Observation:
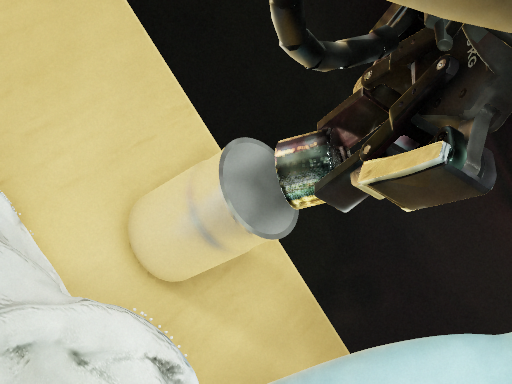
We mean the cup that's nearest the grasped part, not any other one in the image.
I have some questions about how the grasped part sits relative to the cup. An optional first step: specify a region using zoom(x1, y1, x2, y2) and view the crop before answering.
zoom(170, 100, 360, 290)
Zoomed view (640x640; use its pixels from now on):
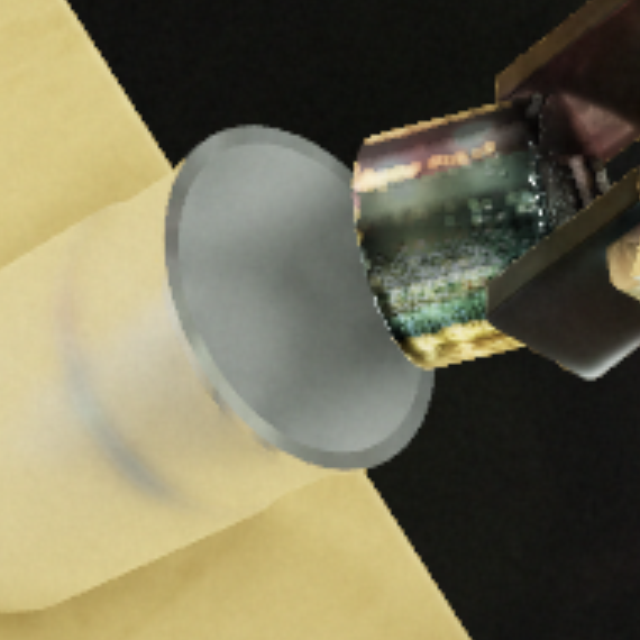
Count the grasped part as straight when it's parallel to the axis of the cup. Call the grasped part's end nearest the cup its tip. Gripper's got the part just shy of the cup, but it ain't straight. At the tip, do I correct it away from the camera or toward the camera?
Away
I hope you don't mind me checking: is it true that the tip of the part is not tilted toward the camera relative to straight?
No
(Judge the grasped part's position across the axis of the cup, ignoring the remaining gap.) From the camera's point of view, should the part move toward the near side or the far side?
Toward the near side.
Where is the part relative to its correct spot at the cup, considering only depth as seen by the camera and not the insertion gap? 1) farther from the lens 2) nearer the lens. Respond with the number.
1
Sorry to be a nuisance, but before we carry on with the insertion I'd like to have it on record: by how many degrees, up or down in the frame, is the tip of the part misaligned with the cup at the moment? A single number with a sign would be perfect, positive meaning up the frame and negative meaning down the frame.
+12°
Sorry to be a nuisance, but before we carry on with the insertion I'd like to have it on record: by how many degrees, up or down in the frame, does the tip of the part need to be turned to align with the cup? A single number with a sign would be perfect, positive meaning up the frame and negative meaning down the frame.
-12°
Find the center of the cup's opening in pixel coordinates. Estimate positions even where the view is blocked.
[300, 297]
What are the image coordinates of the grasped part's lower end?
[398, 253]
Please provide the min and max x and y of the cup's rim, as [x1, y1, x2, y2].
[177, 146, 420, 452]
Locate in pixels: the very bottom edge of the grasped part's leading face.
[431, 367]
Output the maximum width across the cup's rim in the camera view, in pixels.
327 px
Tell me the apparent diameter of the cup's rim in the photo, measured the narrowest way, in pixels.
211 px
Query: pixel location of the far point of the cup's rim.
[393, 248]
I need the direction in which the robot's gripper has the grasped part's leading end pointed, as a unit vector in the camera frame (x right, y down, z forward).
[-0.90, 0.23, 0.36]
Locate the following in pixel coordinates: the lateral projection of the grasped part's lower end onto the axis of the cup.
[369, 261]
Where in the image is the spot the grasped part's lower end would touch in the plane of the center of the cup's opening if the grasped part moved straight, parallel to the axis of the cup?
[330, 288]
